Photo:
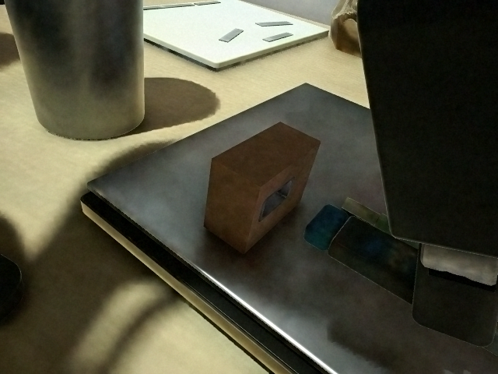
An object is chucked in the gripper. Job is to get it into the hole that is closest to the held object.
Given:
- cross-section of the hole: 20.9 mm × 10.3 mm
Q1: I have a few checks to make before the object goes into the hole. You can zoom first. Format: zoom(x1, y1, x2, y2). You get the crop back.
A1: zoom(230, 150, 450, 370)
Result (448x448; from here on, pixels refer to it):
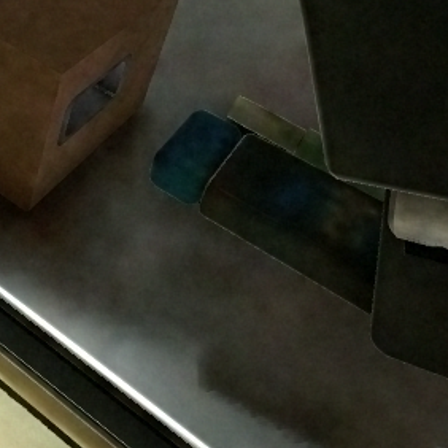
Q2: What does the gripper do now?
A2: Turn the object 4 degrees clockwise, as seen from its back end. Then guide it straight in.
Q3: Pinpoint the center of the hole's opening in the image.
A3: (96,98)
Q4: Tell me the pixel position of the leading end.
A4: (170,141)
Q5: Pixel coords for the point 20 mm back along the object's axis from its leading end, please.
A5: (264,193)
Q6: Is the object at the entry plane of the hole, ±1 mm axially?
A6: no
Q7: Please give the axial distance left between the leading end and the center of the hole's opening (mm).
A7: 17.8
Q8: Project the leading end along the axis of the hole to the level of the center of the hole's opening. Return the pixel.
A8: (96,98)
